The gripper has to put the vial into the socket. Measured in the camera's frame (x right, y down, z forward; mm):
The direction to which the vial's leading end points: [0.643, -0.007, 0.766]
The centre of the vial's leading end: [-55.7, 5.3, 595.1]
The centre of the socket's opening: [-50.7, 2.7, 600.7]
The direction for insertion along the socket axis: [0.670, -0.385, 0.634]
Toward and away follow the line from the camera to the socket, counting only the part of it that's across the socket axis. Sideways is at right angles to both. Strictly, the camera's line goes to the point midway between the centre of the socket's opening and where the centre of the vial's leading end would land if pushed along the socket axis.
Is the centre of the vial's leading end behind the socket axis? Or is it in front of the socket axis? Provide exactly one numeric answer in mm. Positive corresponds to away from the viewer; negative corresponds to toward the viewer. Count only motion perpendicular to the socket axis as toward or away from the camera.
-1

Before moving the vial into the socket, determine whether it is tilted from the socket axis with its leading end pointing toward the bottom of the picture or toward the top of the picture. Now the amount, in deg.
19 degrees down

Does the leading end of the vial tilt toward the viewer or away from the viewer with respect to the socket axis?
Away
